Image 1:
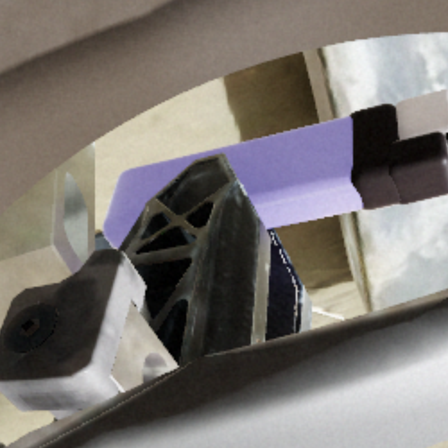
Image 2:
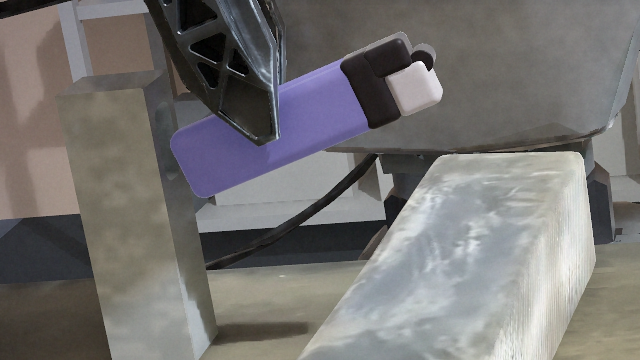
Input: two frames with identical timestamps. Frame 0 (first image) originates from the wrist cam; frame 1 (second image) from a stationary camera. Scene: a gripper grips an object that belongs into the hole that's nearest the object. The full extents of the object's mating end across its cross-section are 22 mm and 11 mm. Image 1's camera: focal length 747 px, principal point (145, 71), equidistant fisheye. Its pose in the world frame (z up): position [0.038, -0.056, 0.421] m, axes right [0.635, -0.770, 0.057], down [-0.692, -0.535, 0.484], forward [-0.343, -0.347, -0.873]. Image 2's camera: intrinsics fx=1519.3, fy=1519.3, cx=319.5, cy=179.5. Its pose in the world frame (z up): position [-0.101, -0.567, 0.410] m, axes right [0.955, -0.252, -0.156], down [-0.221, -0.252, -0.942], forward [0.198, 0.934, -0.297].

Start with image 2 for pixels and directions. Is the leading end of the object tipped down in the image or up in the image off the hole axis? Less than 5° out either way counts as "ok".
down
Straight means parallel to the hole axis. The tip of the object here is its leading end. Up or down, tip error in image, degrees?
Down 18°
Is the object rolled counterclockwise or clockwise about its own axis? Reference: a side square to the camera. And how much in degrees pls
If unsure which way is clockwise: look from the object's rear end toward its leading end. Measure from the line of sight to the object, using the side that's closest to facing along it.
12° counterclockwise
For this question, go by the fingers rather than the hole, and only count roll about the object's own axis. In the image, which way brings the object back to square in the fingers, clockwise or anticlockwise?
clockwise
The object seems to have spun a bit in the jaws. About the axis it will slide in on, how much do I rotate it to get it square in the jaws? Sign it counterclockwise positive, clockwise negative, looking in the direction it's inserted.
-2°
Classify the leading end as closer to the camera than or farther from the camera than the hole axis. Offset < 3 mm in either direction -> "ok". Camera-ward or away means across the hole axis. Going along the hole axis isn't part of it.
closer
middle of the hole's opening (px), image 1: (76, 217)
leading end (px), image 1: (115, 212)
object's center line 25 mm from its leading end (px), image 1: (211, 193)
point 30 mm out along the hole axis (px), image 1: (202, 175)
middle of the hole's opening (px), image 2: (167, 140)
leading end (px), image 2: (183, 167)
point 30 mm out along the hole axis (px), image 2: (260, 133)
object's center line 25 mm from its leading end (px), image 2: (256, 136)
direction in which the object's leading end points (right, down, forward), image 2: [-0.89, 0.36, 0.28]
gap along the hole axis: 6.6 mm
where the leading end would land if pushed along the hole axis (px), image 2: (163, 169)
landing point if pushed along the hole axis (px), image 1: (89, 221)
